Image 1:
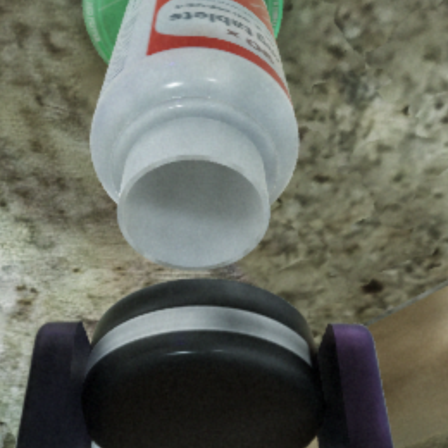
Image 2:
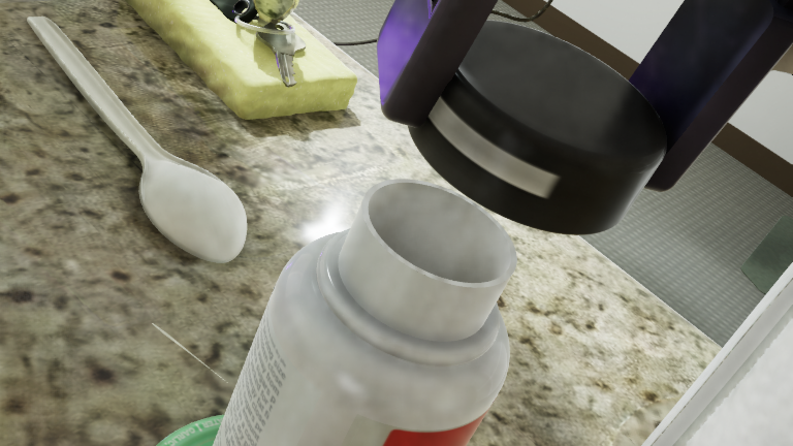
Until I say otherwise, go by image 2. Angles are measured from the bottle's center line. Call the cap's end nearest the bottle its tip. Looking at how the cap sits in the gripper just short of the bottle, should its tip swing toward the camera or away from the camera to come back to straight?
Its tip should swing 3° toward the camera.
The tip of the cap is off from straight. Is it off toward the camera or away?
away
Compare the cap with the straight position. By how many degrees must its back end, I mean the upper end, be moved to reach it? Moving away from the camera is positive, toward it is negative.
+3°
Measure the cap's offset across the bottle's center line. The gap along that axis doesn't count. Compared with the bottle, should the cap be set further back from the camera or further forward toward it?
Further back
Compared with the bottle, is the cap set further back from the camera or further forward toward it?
Further forward
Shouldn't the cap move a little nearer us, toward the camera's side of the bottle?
No
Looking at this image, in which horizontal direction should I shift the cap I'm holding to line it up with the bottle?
To the left.
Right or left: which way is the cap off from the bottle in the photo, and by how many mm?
Right, 5.9 mm
